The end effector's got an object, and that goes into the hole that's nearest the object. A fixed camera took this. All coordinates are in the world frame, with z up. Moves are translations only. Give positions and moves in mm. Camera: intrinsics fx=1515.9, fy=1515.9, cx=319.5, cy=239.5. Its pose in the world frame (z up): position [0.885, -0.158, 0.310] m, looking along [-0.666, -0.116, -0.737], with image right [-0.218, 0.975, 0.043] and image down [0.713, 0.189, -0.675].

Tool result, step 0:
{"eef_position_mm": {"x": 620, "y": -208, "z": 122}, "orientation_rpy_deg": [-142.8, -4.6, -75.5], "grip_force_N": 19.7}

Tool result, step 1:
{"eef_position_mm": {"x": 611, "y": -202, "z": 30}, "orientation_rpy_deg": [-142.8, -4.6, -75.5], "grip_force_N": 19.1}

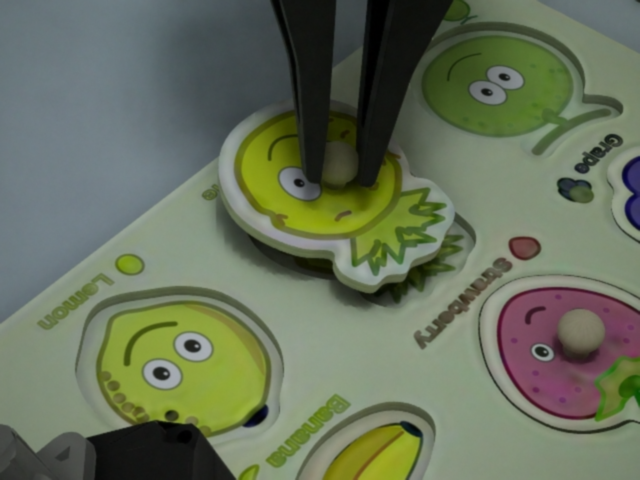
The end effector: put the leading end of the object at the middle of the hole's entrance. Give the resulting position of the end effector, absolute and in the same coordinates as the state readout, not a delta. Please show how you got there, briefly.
Now at {"x": 611, "y": -202, "z": 30}
Move by {"x": -4, "y": 6, "z": -13}
x: 611 - 4 = 607
y: -202 + 6 = -196
z: 30 - 13 = 17
Answer: {"x": 607, "y": -196, "z": 17}
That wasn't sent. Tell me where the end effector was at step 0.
{"x": 620, "y": -208, "z": 122}
